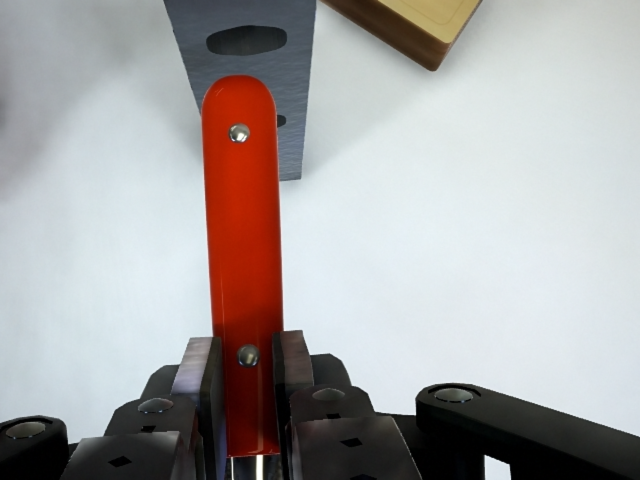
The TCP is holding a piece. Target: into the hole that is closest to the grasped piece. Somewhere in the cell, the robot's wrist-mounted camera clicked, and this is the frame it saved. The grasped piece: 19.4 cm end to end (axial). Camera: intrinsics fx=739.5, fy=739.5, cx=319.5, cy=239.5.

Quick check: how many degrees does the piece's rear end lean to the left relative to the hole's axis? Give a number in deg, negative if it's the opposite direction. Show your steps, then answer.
Leading end at [237, 77]
50 mm back along its center line: [246, 280]
If it were straight, that would be at [259, 283]
The difference has a component of 12.2 px to the left
At about 4.48 px/mm, that's 12.2 / 4.48 = 2.7 mm
Its rear end leans asin(2.7 / 50) = 3° that way, so its leading end points to the right
=> 3

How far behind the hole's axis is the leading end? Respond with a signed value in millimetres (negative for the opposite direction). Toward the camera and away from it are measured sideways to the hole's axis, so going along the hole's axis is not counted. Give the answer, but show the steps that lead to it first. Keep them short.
Leading end at [237, 77], hole at [246, 41]
Gap along the axis ≈ 12.0 mm
Pushed straight in, it lands at [232, 31]
Its miss has a component of 11.1 px toward the viewer
Scale that way ≈ 1.85 px/mm
Offset = 11.1 / 1.85 = 6.0 mm
=> -6.0

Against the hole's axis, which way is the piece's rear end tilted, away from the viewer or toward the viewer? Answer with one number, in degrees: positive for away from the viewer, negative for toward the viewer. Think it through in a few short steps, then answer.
Leading end at [237, 77]
50 mm back along its center line: [246, 280]
If it were straight, that would be at [259, 283]
The difference has a component of 3.0 px toward the viewer
At about 0.59 px/mm, that's 3.0 / 0.59 = 5.1 mm
Its rear end leans asin(5.1 / 50) = 6° that way, so its leading end points away from the viewer
=> -6
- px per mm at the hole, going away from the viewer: 1.8
